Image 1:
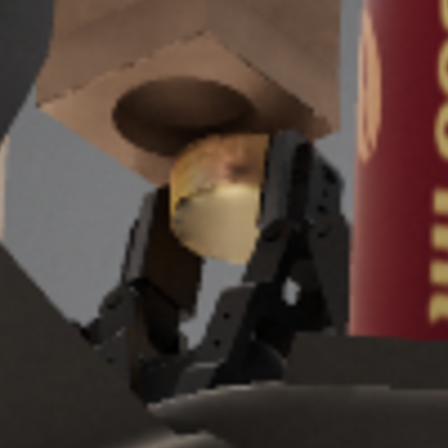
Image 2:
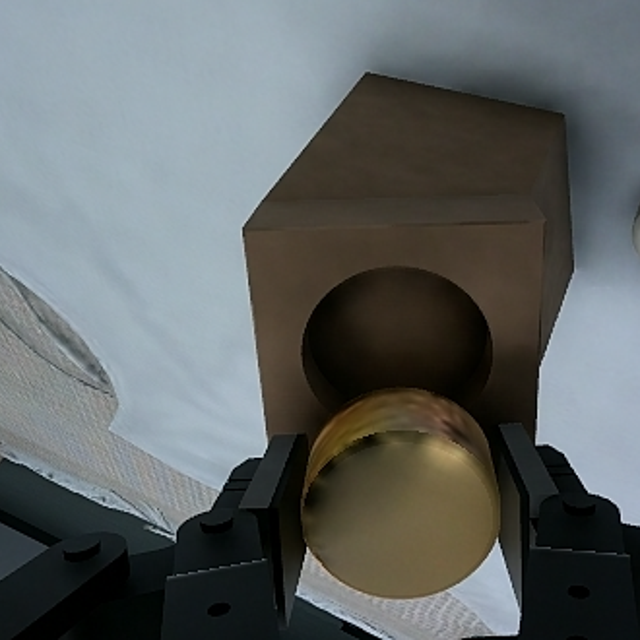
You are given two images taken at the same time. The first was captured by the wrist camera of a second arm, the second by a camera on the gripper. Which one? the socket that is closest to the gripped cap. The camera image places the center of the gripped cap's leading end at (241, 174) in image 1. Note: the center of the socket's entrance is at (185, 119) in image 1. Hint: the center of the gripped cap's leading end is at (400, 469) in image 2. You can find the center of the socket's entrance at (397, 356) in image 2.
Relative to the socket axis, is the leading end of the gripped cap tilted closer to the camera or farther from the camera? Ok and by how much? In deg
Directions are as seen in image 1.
3° farther
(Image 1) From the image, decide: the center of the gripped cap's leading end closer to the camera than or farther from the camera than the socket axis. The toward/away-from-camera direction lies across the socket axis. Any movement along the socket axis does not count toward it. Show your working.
Image 1: leading end at (241, 174), socket at (185, 119)
Image 2: leading end at (400, 469), socket at (397, 356)
Let g be the gap along the axis, d the offset away from image 1's camera, and s the offset to the right in image 1
s ≈ 15.8 mm
In image 1 it looks 15.5 mm out along the axis: 0.83 g + 0.56 d - 0.01 s = 15.5
In image 2 it looks 0.9 mm across the axis (right is positive): -0.6 d + 0.8 s = 0.9
Solving: g = 5.7 mm, d = 19.6 mm
So: Farther
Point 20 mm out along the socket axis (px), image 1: (185, 178)
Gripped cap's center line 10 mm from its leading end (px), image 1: (241, 202)
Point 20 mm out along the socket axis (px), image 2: (396, 404)
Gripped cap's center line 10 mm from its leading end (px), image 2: (400, 496)
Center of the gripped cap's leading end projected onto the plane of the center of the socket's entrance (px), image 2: (400, 454)
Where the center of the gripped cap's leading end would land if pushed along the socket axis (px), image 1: (241, 158)
